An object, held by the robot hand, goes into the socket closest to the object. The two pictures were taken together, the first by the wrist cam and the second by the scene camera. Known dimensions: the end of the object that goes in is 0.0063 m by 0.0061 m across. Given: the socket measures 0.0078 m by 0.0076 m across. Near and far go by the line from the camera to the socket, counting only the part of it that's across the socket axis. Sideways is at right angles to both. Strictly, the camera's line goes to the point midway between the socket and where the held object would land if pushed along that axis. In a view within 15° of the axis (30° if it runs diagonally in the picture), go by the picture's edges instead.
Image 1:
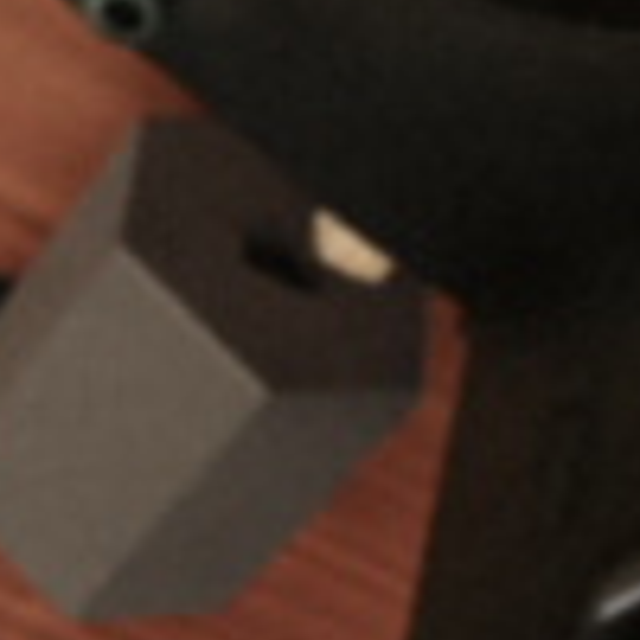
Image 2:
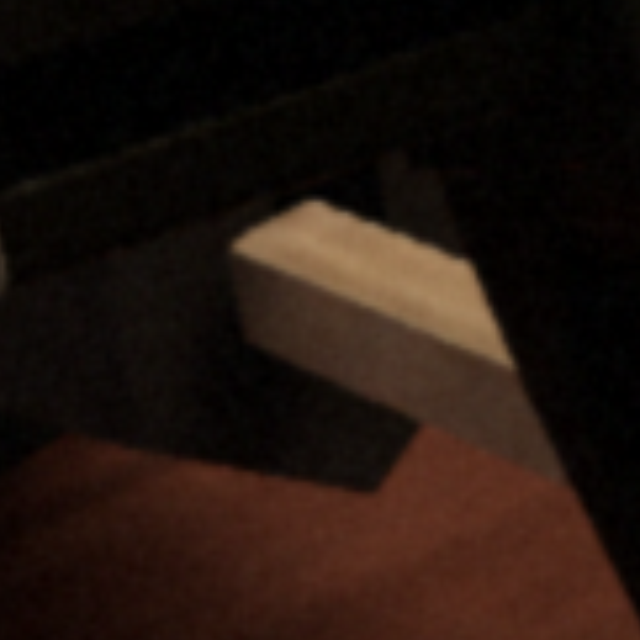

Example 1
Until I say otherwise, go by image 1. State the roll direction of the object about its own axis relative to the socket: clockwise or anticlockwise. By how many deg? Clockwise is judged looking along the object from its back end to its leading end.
anticlockwise, 5°
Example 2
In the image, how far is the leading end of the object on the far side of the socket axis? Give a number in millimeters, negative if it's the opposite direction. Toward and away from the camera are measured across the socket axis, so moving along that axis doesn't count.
4.2
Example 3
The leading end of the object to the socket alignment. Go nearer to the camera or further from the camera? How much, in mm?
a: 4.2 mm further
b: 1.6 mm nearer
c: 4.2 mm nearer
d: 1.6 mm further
c
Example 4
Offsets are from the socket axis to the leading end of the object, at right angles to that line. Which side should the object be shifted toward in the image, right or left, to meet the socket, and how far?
Left, 4.1 mm
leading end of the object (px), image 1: (342, 252)
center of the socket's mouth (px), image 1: (283, 251)
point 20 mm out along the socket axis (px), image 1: (402, 107)
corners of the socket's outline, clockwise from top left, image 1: (249, 204), (322, 241), (317, 298), (242, 261)
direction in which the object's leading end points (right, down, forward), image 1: [-0.63, 0.67, 0.40]
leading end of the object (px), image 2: (274, 268)
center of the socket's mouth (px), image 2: (326, 191)
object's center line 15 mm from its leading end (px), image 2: (459, 344)
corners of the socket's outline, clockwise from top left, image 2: (262, 149), (367, 102), (388, 233), (286, 282)
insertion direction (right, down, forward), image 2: [-0.64, -0.13, 0.76]
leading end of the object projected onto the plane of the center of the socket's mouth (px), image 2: (260, 265)
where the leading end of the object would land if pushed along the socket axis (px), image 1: (336, 259)
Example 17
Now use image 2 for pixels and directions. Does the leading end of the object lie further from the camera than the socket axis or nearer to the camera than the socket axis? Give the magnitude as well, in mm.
nearer, 3.7 mm
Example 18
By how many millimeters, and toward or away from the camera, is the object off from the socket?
3.7 mm toward the camera.
